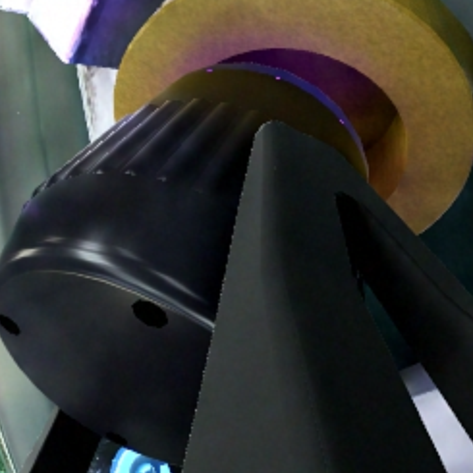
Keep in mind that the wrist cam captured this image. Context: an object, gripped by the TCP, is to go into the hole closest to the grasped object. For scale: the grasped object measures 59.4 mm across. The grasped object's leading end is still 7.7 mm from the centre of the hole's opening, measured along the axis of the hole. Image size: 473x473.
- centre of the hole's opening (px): (287, 154)
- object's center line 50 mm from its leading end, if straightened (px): (188, 363)
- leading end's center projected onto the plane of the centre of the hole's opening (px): (255, 153)

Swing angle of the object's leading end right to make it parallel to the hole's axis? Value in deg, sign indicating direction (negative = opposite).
-5

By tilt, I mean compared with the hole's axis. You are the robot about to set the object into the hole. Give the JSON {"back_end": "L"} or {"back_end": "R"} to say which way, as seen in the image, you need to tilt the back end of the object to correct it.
{"back_end": "R"}
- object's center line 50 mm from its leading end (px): (167, 325)
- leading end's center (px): (249, 174)

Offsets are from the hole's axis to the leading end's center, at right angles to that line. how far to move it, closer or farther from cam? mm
closer, 2.2 mm

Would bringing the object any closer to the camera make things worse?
No
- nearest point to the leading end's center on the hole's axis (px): (283, 175)
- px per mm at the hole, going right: 4.0
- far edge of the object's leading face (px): (226, 256)

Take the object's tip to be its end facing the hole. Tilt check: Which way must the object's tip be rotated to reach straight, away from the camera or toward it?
The tip must be rotated 12° toward the camera.

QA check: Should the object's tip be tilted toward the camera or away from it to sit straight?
The tip should be tilted 12° toward the camera.
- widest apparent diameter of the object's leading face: 233 px
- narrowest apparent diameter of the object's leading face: 196 px
